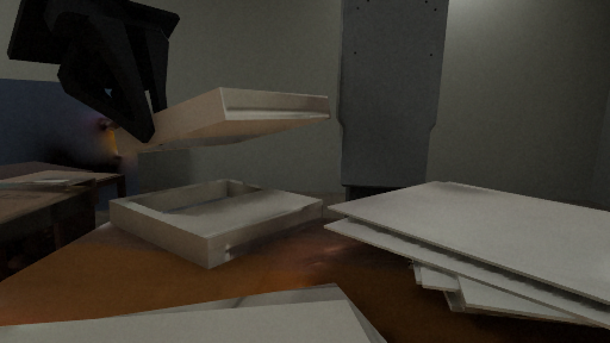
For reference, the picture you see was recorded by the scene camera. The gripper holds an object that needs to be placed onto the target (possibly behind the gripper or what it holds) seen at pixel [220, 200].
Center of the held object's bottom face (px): [230, 135]
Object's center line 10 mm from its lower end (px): [228, 123]
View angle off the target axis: 75°
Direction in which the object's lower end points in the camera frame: [0.19, 0.98, 0.03]
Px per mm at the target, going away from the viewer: 0.3

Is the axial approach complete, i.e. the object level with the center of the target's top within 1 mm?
No
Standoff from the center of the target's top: 51.5 mm
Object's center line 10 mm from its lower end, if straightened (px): [230, 123]
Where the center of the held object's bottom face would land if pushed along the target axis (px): [230, 198]

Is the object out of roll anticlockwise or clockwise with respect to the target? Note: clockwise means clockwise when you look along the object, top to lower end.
Anticlockwise

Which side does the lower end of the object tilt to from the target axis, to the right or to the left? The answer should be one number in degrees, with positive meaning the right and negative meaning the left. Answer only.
10

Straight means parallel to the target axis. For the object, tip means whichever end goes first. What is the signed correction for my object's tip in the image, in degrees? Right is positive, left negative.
-10°

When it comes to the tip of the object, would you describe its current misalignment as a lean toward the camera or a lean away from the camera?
Toward

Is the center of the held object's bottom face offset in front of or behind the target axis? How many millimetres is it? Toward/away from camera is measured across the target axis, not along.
Unclear from this view: somewhere between 3.0 mm in front and 12.0 mm behind. I'd look again from closer, or from another side.
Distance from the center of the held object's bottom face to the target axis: 9.3 mm
